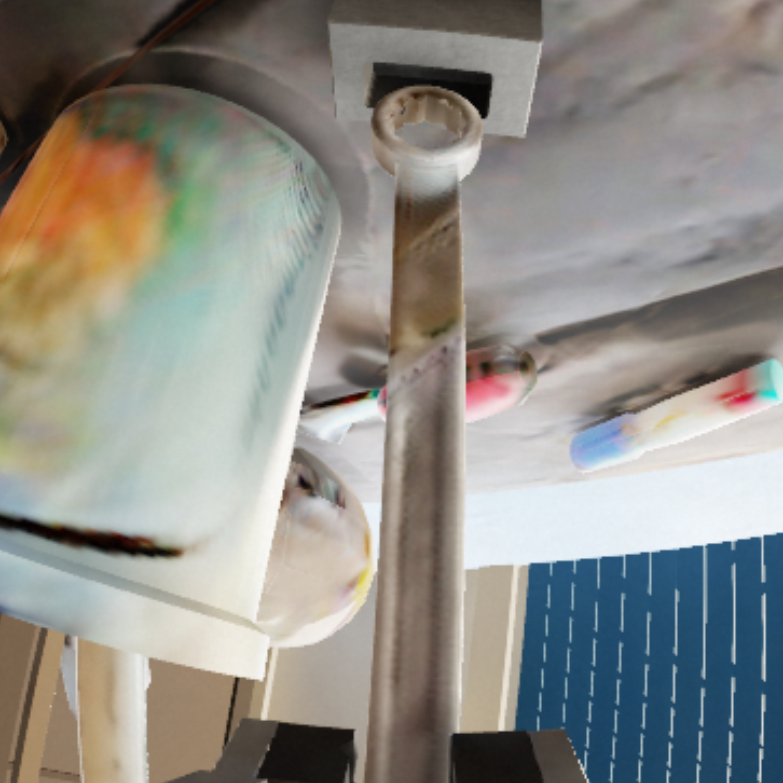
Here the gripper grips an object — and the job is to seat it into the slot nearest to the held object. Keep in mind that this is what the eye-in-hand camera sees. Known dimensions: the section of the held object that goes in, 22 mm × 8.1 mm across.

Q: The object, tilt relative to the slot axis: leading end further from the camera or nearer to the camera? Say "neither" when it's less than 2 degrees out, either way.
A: neither
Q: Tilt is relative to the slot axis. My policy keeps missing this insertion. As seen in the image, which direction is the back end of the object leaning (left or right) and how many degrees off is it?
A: Right, 5.0 degrees
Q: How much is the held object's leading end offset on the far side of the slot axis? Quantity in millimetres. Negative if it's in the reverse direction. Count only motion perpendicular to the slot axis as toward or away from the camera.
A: -0.5
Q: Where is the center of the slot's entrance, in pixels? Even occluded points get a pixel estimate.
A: (426, 90)
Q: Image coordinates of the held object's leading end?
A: (425, 98)
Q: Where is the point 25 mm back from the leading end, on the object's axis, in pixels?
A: (422, 186)
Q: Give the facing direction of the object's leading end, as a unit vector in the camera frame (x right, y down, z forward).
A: [0.03, -0.84, 0.54]
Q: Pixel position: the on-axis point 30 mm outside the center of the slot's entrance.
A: (409, 195)
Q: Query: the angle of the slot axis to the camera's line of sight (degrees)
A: 41.3
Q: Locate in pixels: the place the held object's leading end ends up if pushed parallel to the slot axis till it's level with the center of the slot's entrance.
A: (427, 88)
